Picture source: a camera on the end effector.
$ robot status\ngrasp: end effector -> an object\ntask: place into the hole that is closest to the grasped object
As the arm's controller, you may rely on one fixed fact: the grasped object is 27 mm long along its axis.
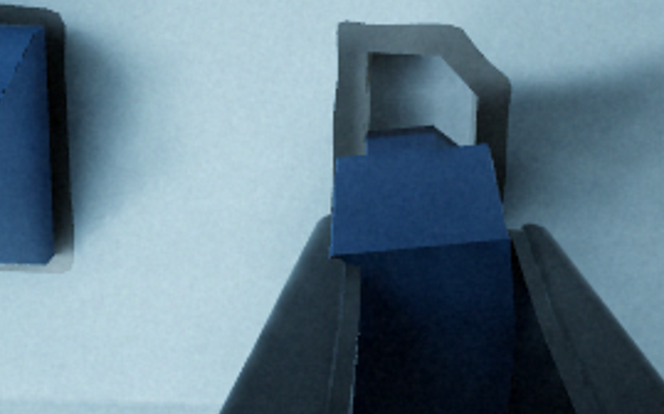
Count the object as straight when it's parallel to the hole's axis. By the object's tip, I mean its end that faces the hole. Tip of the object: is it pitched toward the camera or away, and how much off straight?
Toward, 7.2°
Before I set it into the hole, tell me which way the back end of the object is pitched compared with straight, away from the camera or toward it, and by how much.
Away from the camera by 7.2°
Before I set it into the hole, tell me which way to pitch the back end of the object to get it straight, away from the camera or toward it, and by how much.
Toward the camera by 7.2°
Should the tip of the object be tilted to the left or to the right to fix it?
The tip should be tilted to the right.
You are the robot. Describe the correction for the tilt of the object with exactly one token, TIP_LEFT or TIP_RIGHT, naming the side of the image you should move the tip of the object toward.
TIP_RIGHT
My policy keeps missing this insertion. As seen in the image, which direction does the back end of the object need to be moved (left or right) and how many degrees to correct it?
Left, 2.3 degrees
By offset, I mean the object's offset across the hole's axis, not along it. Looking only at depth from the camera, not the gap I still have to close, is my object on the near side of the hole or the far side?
It's on the far side.
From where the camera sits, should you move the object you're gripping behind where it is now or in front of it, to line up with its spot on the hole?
In front
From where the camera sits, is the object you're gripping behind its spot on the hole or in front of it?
Behind
